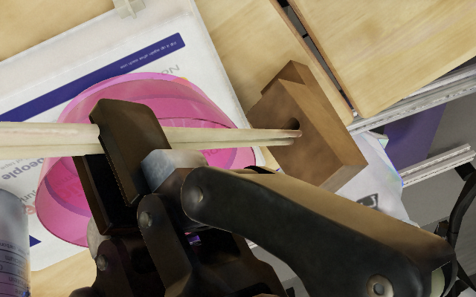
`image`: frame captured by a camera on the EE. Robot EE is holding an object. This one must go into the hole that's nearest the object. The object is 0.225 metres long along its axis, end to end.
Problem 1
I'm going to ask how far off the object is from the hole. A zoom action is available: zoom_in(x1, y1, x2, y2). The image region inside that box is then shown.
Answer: zoom_in(230, 100, 330, 200)
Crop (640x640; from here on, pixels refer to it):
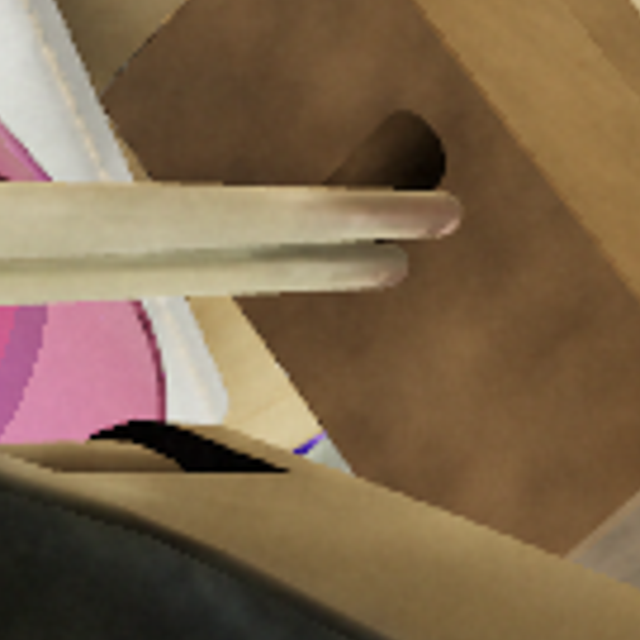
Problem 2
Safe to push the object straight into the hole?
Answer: No. Tilt the object's back end 3 degrees to the far side, pivoting on its leading end. Shift the object 4.5 mm toward the top of the picture and 9.0 mm to the far side. Then guide it straight in.
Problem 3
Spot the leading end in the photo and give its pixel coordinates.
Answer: (420, 239)
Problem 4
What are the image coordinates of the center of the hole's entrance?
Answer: (378, 185)
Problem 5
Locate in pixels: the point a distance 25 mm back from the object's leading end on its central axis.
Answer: (275, 240)
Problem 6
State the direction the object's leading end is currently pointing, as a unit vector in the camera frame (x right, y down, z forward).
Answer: [0.58, -0.02, 0.82]
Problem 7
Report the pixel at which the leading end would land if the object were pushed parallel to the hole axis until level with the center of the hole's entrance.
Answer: (460, 241)
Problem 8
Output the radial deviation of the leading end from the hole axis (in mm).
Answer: 10.0
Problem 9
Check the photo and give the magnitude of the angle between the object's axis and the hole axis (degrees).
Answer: 3
